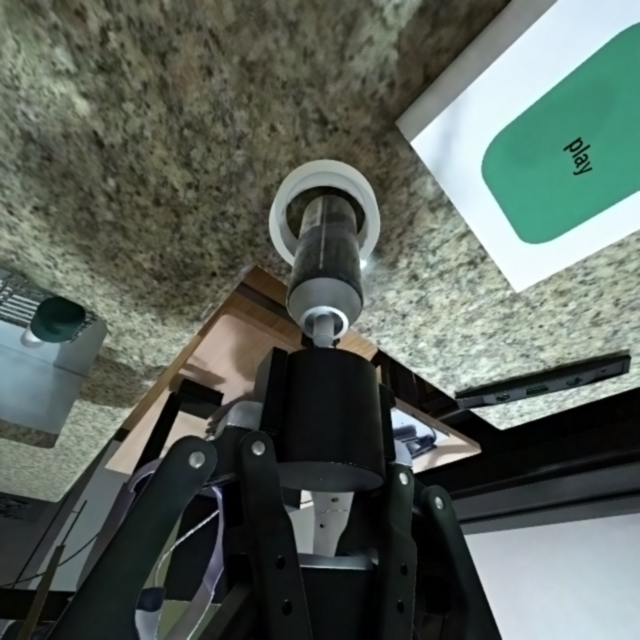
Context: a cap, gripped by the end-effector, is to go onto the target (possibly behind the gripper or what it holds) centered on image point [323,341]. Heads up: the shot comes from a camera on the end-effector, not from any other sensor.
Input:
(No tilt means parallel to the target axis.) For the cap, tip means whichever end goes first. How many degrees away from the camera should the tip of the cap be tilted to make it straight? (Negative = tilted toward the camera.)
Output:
5°
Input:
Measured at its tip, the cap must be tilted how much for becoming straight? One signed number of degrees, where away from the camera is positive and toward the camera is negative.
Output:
+5°
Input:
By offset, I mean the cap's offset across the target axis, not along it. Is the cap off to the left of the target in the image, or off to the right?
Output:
It's off to the right.
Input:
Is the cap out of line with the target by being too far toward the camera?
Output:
Yes
